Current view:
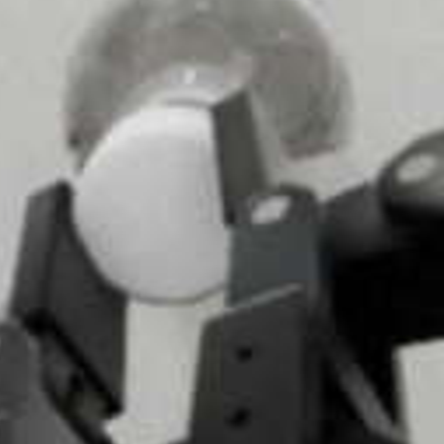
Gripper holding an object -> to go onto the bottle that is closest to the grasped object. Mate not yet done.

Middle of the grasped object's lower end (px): (174, 195)
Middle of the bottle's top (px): (191, 153)
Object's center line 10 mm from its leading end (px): (168, 210)
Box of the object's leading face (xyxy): [85, 105, 264, 280]
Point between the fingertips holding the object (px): (168, 188)
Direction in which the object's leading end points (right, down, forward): [0.05, -0.24, 0.97]
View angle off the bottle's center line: 12°
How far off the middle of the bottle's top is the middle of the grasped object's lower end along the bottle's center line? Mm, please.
Unclear from nearly end-on: roughly 19 to 41 mm. A look from the side would settle it.
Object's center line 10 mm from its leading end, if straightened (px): (168, 209)
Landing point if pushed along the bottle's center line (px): (187, 162)
